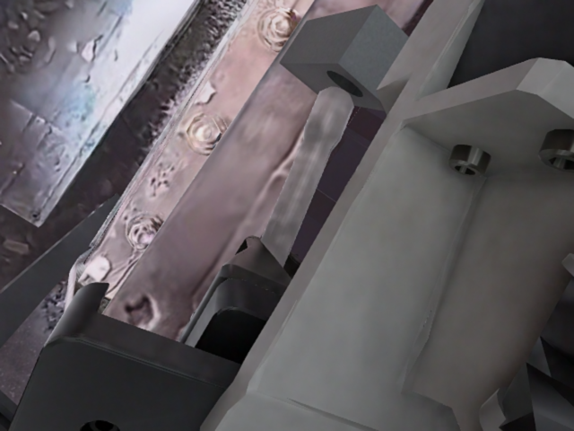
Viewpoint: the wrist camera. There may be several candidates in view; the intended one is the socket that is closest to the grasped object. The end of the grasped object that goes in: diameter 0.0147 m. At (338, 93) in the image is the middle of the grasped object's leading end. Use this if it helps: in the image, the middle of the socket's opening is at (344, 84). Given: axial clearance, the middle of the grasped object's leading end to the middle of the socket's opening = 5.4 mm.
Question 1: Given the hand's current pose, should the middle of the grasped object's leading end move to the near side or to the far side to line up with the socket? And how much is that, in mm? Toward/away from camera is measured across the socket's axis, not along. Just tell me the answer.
4.1 mm to the far side
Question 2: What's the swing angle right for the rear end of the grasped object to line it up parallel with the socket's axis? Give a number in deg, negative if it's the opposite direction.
-11
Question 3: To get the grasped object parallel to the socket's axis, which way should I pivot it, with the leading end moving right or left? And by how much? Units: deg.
11 degrees right
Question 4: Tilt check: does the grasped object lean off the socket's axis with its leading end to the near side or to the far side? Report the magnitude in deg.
14 degrees to the far side
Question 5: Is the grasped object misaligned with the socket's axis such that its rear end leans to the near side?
Yes
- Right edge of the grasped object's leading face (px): (353, 100)
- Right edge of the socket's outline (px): (362, 96)
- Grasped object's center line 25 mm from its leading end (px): (315, 150)
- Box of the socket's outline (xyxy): [326, 70, 363, 97]
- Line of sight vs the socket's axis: 77 degrees
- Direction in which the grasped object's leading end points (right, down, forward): [0.38, -0.91, 0.15]
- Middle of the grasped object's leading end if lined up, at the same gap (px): (337, 95)
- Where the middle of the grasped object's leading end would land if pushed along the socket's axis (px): (346, 82)
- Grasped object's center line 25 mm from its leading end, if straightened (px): (303, 146)
